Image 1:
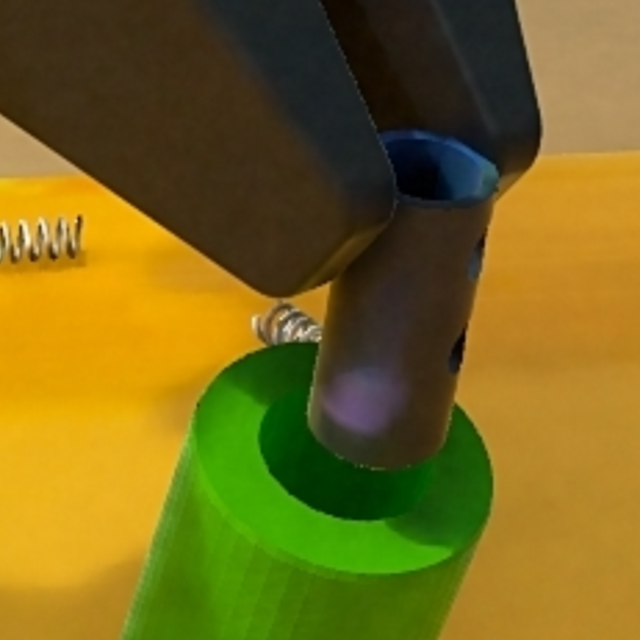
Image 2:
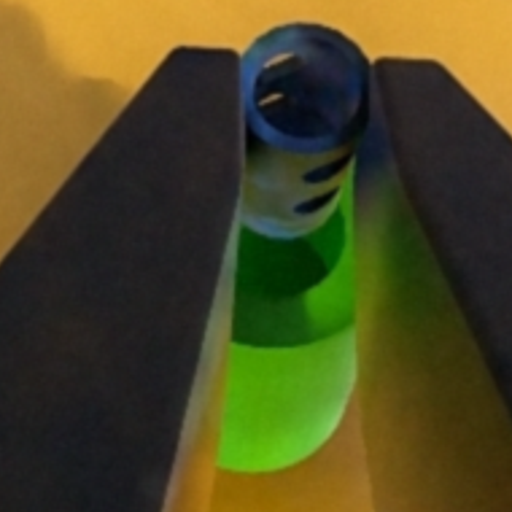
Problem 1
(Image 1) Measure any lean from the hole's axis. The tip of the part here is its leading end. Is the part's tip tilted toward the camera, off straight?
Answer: Yes.
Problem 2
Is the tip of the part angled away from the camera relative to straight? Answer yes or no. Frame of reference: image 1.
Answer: no
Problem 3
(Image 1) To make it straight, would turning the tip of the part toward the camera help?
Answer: No
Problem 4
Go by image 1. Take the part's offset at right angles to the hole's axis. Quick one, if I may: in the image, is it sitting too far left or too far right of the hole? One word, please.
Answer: right
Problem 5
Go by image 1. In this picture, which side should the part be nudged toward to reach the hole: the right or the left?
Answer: It should be nudged toward the left.
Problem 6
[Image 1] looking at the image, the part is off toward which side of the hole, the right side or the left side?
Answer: the right side
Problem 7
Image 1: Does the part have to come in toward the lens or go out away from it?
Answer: out
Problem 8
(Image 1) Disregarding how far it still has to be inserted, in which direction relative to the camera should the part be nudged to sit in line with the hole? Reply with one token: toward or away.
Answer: away
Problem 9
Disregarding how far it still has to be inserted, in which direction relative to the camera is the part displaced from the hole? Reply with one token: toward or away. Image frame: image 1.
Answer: toward
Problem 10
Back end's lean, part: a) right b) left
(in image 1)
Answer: b
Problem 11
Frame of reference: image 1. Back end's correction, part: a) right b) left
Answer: a
